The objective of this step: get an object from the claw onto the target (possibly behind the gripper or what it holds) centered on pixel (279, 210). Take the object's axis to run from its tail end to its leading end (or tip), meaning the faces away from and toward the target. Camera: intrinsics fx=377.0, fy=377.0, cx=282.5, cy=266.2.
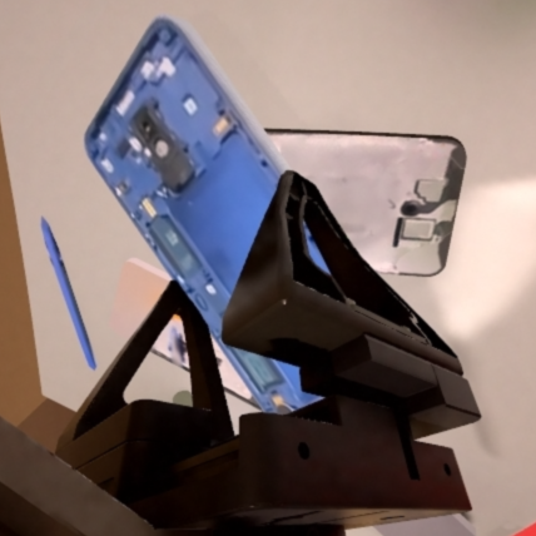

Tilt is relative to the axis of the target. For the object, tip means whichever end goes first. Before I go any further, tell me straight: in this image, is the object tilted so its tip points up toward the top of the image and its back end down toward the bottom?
No

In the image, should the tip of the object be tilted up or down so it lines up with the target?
up

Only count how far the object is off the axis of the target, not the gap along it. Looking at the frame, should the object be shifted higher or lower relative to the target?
Lower

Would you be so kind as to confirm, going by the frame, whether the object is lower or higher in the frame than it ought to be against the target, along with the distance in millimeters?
Higher, 1.4 mm

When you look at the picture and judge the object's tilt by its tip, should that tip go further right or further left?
The tip should go further left.
